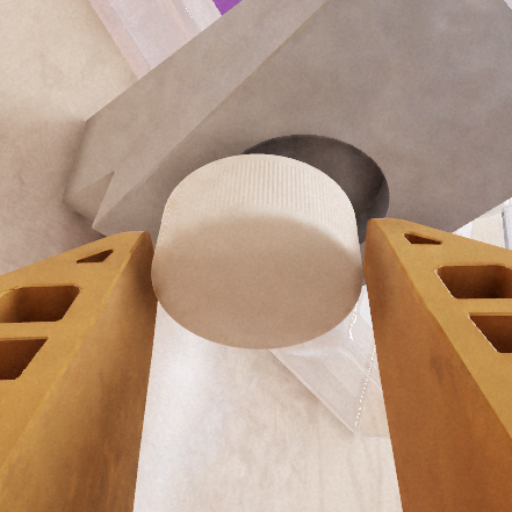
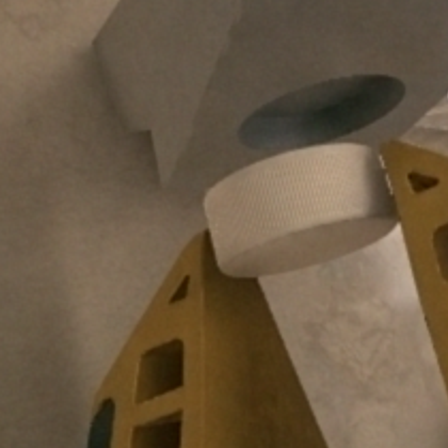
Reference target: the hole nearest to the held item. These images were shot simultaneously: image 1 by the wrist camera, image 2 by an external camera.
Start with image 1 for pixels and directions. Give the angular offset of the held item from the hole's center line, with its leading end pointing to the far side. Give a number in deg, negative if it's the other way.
2.2
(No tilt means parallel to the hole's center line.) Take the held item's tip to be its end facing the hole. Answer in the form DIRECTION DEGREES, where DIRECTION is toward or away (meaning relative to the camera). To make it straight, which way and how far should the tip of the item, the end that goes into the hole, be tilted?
toward 2.2
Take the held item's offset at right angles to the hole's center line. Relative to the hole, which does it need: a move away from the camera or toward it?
away
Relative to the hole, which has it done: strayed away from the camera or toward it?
toward
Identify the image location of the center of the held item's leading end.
[259, 230]
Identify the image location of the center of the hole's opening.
[301, 203]
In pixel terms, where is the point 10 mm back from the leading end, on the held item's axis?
[257, 272]
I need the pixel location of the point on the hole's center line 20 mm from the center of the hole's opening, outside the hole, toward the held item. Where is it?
[304, 282]
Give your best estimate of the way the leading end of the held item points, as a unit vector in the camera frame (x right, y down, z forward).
[0.02, -0.55, 0.84]
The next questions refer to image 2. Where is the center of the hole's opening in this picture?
[321, 115]
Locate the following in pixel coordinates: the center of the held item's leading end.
[292, 182]
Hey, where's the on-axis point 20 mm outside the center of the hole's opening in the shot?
[350, 208]
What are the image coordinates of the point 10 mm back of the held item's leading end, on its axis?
[306, 231]
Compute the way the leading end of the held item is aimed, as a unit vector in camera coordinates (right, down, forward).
[-0.24, -0.85, 0.47]
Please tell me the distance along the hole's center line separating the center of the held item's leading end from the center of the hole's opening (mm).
12
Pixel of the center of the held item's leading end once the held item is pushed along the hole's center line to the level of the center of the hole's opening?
[276, 125]
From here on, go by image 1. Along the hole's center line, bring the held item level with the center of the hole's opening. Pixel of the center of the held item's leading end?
[261, 185]
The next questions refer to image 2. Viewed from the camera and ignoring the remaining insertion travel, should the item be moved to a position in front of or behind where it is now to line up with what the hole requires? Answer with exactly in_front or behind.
behind
